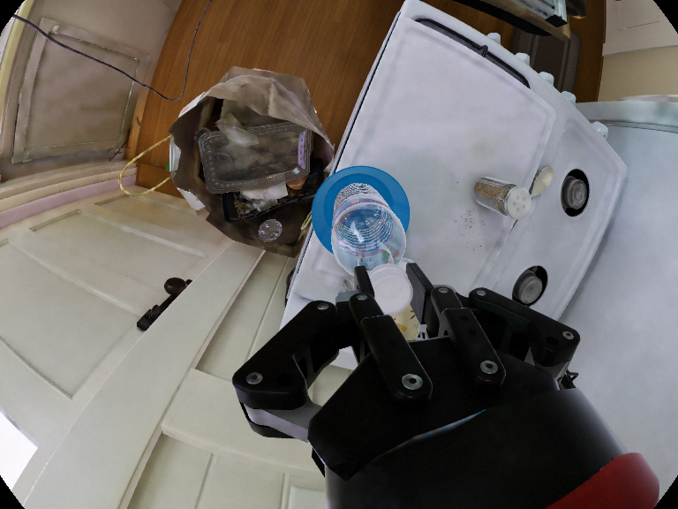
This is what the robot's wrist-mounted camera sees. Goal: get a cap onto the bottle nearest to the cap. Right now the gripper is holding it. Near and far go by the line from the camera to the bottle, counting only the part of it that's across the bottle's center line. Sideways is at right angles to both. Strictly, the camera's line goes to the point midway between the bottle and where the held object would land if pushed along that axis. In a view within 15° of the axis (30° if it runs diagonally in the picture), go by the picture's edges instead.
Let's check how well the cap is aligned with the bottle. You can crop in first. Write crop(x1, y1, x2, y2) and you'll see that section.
crop(330, 230, 430, 330)
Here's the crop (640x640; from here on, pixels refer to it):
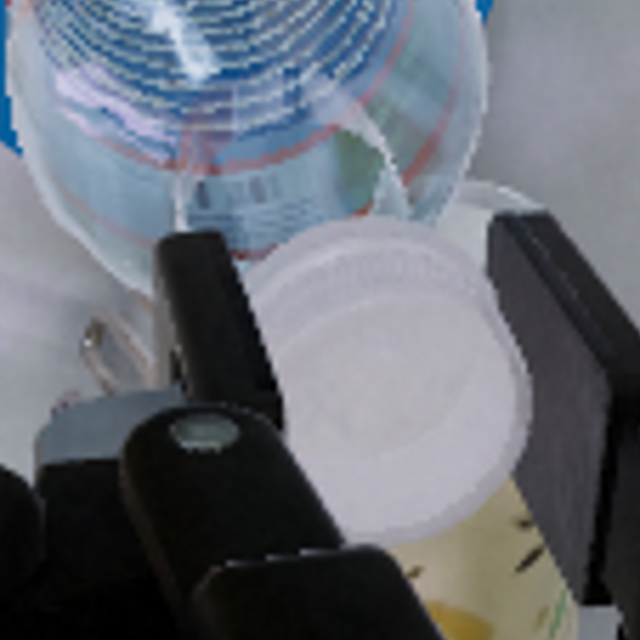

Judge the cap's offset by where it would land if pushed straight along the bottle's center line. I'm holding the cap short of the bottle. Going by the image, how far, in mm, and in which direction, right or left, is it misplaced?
2 mm, right

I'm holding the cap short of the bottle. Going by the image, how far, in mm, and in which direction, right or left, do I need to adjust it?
2 mm, left

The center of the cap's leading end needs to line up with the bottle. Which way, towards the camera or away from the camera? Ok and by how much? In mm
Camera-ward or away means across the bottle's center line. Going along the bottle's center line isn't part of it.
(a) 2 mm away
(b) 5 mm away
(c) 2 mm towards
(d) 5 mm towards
d

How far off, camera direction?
5 mm too far from the camera.

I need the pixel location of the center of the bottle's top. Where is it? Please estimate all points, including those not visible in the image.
(295, 228)

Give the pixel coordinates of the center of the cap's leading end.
(359, 352)

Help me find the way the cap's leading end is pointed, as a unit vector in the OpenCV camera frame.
[-0.04, -0.36, 0.93]

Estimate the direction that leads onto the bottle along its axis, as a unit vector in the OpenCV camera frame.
[-0.01, -0.37, 0.93]

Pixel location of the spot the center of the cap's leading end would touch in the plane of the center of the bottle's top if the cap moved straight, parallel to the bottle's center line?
(327, 263)
